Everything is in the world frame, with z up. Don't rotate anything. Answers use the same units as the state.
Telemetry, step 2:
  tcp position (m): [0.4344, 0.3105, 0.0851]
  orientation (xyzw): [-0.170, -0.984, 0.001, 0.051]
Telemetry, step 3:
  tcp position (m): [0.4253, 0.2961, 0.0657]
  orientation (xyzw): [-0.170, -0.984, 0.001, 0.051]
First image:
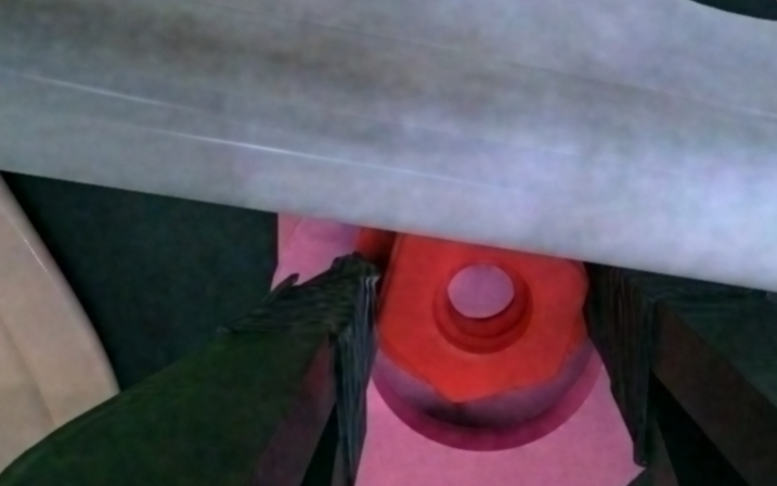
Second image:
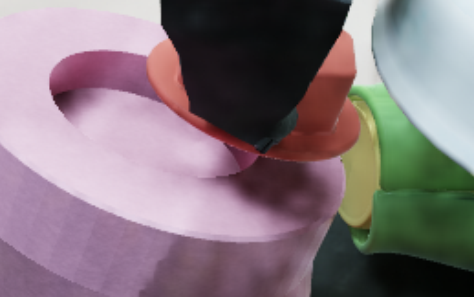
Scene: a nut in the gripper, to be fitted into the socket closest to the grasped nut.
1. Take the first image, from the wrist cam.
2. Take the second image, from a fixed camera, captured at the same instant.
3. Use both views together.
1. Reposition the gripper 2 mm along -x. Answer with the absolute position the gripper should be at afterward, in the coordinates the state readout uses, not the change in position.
[0.4233, 0.2961, 0.0657]
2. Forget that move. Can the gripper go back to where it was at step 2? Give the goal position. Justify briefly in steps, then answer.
Now at [0.4253, 0.2961, 0.0657]
Move by [0.0091, 0.0144, 0.0194]
x: 0.4253 + 0.0091 = 0.4344
y: 0.2961 + 0.0144 = 0.3105
z: 0.0657 + 0.0194 = 0.0851
Answer: [0.4344, 0.3105, 0.0851]
